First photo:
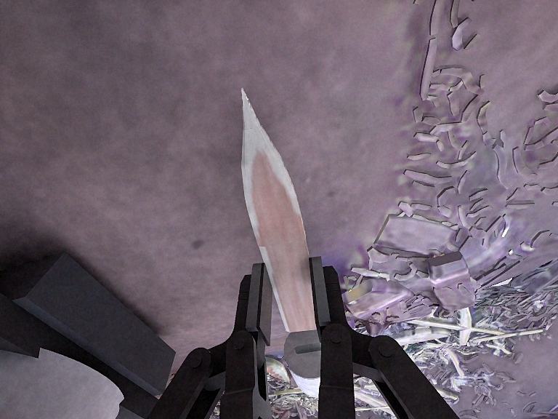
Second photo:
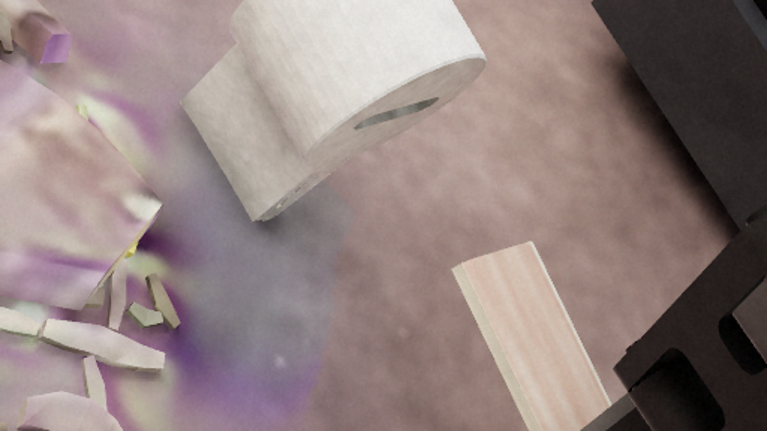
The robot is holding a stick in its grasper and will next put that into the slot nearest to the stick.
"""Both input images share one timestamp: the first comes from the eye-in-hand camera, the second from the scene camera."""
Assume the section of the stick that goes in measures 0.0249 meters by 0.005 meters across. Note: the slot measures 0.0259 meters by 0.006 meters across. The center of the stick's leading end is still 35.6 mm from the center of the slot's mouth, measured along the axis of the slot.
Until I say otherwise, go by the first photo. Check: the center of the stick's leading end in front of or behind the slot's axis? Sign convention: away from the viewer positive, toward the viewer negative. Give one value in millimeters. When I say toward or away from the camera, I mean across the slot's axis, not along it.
-4.5

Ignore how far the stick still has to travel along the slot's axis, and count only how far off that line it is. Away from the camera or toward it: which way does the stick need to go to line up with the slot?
away

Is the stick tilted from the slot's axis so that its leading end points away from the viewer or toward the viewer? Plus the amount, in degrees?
Toward, 3 degrees

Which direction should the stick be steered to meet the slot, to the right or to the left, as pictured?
It should be steered to the left.

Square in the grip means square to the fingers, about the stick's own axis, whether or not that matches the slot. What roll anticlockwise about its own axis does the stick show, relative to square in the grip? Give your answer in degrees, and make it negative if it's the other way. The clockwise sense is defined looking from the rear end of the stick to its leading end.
1

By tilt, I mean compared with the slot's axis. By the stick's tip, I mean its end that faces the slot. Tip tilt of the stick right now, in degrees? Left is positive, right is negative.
+4°

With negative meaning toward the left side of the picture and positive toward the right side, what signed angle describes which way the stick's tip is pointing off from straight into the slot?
-4°

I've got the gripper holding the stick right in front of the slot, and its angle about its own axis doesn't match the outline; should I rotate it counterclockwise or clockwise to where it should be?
Rotate it 2° counterclockwise.

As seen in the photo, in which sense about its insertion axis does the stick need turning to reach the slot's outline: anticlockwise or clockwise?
anticlockwise
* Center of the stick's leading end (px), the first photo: (304, 327)
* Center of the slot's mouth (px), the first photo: (310, 347)
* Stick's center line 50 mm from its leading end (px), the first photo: (290, 274)
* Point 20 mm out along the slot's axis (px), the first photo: (305, 334)
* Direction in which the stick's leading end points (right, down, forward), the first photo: [0.20, 0.83, 0.52]
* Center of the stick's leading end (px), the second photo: (492, 255)
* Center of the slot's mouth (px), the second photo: (397, 113)
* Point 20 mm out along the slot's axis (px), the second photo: (445, 196)
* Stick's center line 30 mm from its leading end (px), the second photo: (558, 390)
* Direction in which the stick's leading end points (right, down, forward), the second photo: [-0.42, -0.89, 0.16]
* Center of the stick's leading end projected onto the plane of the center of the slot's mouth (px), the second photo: (404, 104)
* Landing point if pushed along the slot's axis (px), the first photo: (313, 353)
